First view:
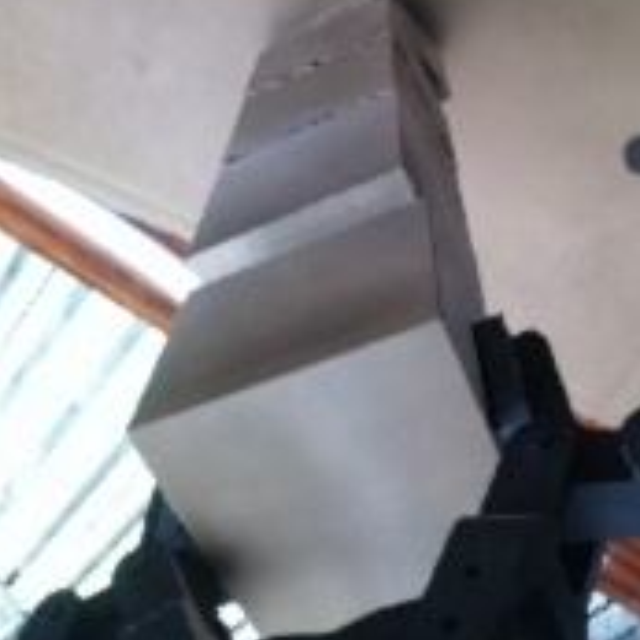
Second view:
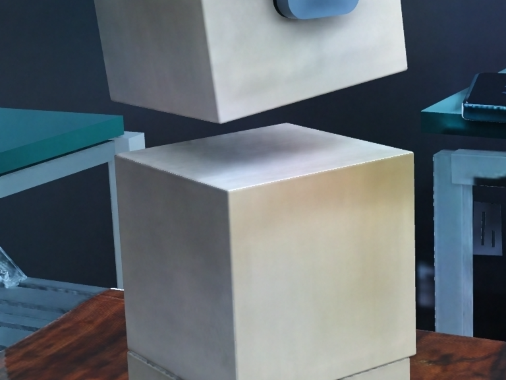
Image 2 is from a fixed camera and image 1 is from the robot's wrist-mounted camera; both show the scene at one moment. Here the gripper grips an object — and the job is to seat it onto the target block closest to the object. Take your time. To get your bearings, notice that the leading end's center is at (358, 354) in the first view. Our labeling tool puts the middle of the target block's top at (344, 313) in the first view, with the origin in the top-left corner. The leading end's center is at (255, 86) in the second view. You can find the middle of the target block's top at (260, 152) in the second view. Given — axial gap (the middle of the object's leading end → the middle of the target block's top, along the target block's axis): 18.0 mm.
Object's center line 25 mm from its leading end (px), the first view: (354, 411)
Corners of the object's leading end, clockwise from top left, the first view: (187, 290), (428, 194), (519, 413), (297, 487)
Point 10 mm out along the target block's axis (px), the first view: (343, 335)
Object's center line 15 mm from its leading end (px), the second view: (247, 32)
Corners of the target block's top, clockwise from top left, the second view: (111, 153), (287, 122), (416, 151), (227, 191)
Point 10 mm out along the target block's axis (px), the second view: (259, 117)
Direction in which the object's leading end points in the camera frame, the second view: [0.14, 0.95, 0.27]
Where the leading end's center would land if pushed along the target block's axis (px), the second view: (258, 150)
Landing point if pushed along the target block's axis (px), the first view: (359, 313)
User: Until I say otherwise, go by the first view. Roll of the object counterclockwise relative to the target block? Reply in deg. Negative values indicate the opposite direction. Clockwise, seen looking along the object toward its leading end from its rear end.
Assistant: -1.2
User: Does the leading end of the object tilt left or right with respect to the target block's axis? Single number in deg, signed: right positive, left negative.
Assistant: 1.0
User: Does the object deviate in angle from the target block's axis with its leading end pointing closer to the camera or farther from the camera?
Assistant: Farther
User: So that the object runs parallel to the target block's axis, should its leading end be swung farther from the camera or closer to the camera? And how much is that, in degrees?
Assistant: 5.9° closer
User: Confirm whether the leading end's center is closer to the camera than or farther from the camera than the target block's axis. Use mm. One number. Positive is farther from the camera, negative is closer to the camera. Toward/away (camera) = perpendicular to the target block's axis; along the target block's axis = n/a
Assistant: -0.2
